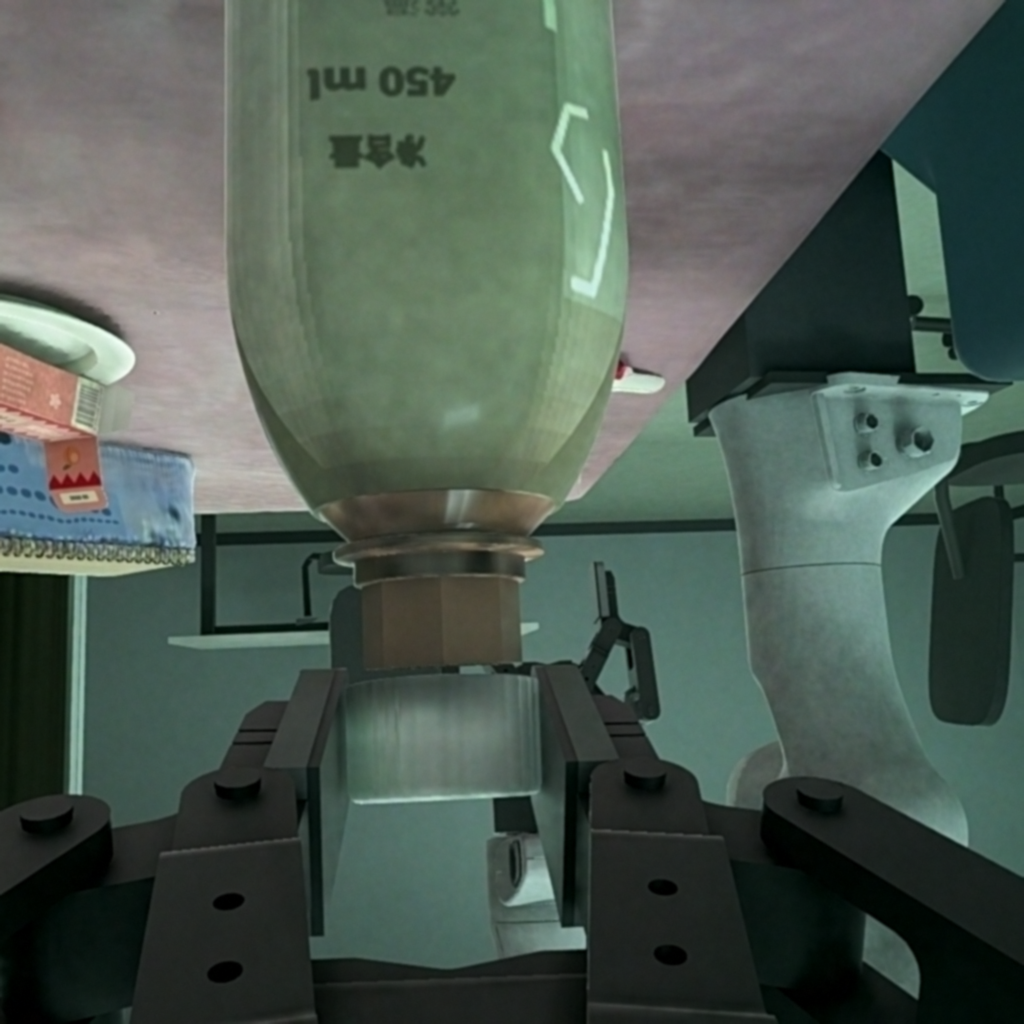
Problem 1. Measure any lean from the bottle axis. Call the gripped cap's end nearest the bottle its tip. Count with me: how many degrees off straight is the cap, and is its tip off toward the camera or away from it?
6 degrees, away from the camera.
